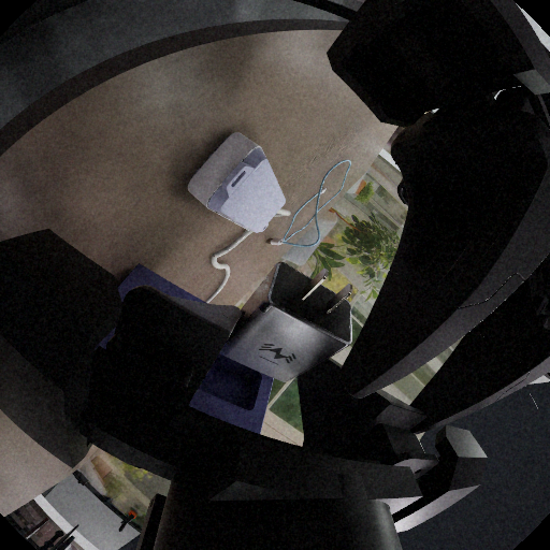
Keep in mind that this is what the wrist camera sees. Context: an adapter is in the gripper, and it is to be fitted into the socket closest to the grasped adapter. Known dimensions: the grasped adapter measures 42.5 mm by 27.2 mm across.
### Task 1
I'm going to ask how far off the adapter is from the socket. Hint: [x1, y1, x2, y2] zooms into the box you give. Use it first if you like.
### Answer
[150, 180, 410, 440]
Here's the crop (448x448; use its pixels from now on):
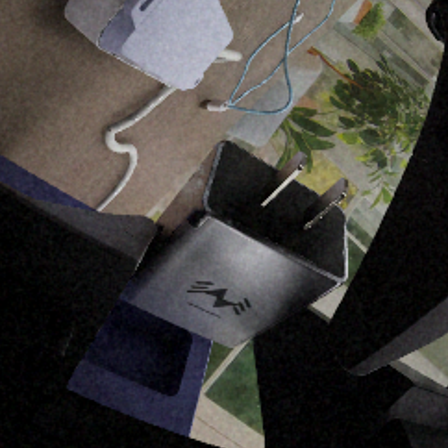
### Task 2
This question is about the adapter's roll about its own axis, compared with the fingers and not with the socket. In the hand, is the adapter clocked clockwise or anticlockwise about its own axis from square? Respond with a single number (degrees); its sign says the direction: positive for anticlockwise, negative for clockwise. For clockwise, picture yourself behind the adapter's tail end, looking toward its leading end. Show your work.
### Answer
Across its leading end, its midline runs from [131, 264] to [243, 317]
Square in the fingers, that would run from [132, 263] to [243, 318]
So it's rolled about 1° anticlockwise
Answer: +1
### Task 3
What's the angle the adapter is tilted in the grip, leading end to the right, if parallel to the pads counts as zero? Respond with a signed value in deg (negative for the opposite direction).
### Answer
-1
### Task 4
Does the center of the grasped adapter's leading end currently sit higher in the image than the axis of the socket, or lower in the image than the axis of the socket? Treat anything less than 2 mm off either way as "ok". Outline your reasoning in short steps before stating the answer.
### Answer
Leading end at [189, 292], socket at [132, 342]
Gap along the axis ≈ 27.7 mm
Pushed straight in, it lands at [157, 320]
Its miss has a component of 26.8 px toward the top of the picture
Scale that way ≈ 2.46 px/mm
Offset = 26.8 / 2.46 = 10.9 mm
Answer: Higher
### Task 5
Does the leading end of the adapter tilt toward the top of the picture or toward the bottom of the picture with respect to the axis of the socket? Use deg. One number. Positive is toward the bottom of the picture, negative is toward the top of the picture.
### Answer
-1
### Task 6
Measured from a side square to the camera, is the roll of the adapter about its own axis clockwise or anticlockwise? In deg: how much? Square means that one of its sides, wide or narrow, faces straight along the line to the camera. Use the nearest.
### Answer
Anticlockwise, 29°
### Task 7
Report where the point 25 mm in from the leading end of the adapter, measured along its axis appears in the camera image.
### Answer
[228, 259]
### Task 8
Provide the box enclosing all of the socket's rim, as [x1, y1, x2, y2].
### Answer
[63, 284, 194, 399]
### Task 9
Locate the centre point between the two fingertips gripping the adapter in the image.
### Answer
[211, 262]
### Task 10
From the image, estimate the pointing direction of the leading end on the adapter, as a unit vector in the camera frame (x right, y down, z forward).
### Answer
[-0.49, 0.60, 0.63]
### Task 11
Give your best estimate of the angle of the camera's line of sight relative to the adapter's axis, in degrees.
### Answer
36°
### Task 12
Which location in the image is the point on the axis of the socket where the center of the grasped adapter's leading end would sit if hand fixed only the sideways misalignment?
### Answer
[162, 316]
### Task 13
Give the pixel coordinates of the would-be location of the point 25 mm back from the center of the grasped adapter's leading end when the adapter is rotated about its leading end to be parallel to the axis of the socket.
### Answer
[227, 258]
